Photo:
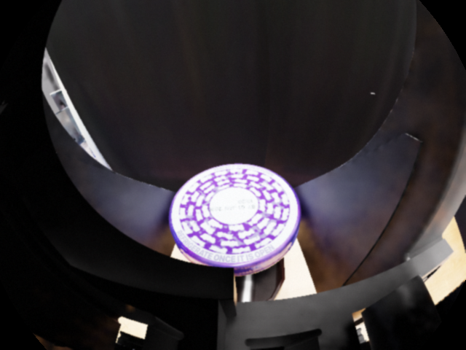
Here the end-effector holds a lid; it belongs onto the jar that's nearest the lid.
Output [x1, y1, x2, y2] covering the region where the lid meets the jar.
[100, 100, 350, 350]
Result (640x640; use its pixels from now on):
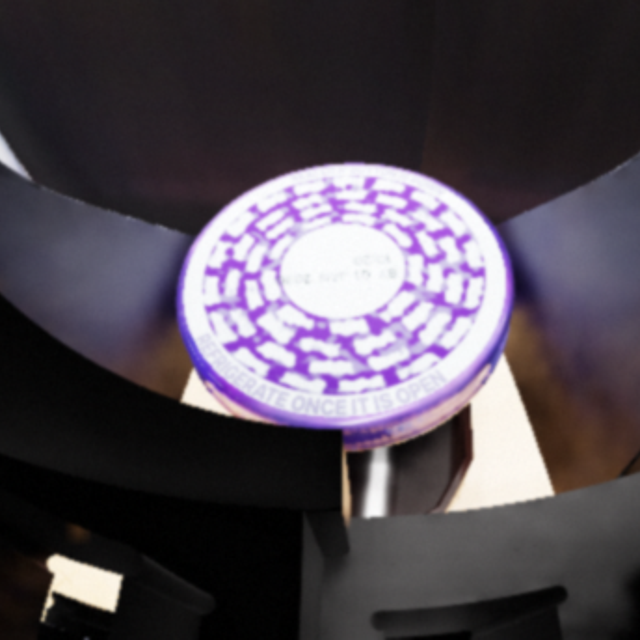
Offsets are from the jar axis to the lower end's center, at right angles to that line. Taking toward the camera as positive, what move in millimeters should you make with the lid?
22 mm
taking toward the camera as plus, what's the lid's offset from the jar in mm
-22 mm
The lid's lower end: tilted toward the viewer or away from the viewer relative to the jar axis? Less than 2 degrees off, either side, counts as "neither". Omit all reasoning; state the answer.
Toward
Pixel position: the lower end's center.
(345, 293)
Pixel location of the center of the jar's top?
(359, 433)
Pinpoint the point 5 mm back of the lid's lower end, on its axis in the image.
(343, 277)
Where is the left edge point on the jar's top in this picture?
(243, 440)
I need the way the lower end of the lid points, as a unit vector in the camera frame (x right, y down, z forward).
[0.07, 0.77, 0.63]
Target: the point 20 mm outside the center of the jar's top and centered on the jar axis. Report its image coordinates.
(357, 417)
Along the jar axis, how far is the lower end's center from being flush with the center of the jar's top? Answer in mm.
Hard to tell from nearly end-on: roughly 32 to 45 mm. A look from the side would help.
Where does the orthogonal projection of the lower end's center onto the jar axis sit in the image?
(356, 398)
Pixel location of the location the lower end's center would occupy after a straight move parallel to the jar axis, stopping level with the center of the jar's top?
(351, 356)
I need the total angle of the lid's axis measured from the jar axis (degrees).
9.7 degrees
